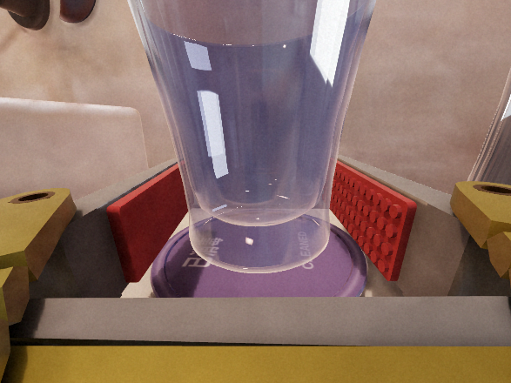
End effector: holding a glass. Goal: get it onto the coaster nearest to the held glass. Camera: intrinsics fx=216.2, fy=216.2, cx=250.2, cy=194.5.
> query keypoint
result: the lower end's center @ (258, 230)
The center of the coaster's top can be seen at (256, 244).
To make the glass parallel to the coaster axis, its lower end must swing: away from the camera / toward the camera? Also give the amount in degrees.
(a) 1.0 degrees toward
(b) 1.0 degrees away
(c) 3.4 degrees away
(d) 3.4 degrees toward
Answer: d
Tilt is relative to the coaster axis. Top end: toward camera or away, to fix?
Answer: away
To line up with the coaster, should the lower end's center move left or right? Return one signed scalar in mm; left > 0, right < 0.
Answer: 1.1
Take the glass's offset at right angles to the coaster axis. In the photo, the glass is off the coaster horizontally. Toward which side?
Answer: The right side
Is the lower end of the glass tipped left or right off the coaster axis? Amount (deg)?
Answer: Left, 0.8 degrees
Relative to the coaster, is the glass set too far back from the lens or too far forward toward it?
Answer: Too far back from the lens, 6.0 mm.
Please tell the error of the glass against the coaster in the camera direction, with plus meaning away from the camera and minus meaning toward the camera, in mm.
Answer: +6.0 mm
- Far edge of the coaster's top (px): (255, 209)
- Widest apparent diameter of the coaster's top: 219 px
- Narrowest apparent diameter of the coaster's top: 126 px
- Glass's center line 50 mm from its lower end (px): (255, 118)
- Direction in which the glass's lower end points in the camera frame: [0.04, 0.93, 0.35]
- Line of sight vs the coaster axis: 59.7 degrees
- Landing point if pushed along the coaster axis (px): (258, 238)
